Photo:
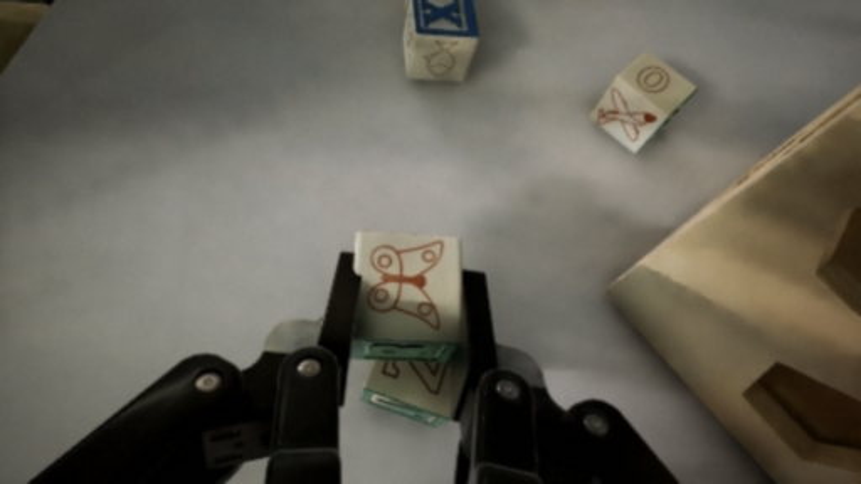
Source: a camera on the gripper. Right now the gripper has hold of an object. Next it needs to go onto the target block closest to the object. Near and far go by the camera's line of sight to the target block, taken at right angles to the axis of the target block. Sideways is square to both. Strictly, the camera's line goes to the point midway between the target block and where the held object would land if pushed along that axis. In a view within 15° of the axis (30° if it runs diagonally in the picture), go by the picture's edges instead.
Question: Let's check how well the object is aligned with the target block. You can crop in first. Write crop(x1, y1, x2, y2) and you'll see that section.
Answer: crop(230, 154, 560, 484)
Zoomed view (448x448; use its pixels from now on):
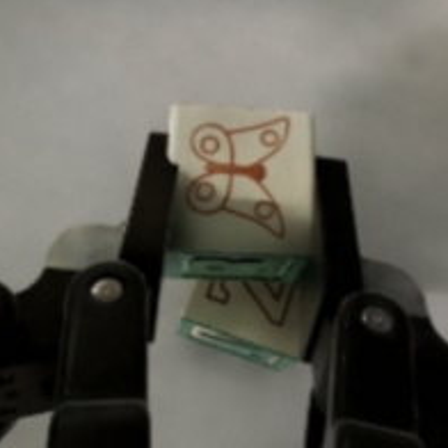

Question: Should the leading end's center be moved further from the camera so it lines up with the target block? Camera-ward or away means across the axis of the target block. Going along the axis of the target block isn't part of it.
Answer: no

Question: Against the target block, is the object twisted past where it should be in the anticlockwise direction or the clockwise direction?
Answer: anticlockwise

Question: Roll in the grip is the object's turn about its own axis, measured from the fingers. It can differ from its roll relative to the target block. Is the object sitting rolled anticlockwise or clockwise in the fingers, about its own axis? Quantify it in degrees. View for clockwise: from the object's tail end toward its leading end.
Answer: 5° anticlockwise

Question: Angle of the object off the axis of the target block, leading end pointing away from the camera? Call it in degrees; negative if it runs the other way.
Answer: 2
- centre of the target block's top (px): [260, 275]
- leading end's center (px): [230, 216]
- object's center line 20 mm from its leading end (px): [238, 191]
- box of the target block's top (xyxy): [178, 196, 336, 362]
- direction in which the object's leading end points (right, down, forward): [-0.15, 0.39, 0.91]
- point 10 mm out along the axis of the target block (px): [266, 266]

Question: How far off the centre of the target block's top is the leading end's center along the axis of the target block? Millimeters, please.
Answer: Unclear from nearly end-on: about 0 to 16 mm. A look from the side would help.
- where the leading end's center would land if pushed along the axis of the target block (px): [228, 223]
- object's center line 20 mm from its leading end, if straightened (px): [239, 188]
